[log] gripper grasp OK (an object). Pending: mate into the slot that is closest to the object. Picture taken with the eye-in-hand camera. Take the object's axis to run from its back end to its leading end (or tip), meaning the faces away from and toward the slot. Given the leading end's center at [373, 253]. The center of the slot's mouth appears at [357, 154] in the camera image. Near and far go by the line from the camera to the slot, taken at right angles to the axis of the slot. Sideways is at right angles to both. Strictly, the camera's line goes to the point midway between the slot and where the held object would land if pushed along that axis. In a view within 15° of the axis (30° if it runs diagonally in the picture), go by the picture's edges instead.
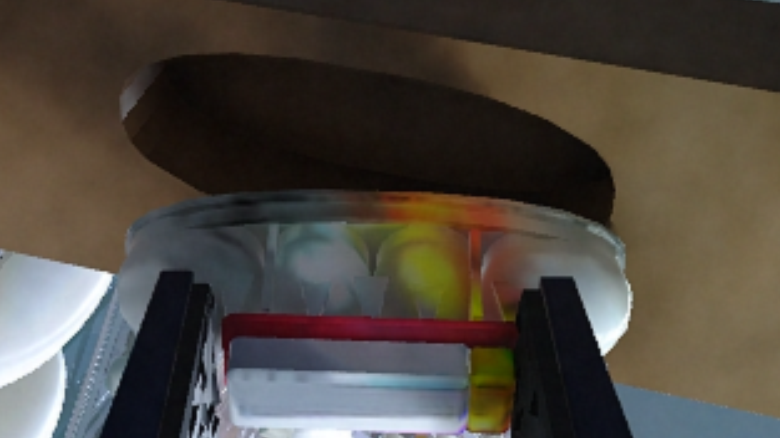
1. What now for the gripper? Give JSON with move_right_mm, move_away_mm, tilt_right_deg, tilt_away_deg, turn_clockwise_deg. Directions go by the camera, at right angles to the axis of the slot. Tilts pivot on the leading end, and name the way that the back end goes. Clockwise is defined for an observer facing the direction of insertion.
{"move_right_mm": -7.2, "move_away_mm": -5.9, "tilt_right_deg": -17, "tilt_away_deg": -4, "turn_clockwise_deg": 0}
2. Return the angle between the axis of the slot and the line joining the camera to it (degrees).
37 degrees
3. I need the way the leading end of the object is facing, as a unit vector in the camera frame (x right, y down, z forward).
[0.06, -0.72, 0.69]
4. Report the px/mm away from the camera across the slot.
6.6
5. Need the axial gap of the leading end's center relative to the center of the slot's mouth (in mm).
8.3 mm
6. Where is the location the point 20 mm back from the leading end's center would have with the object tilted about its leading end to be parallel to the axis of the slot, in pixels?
[322, 358]
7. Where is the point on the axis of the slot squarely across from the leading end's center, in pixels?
[336, 191]
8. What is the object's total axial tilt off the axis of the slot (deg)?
18 degrees
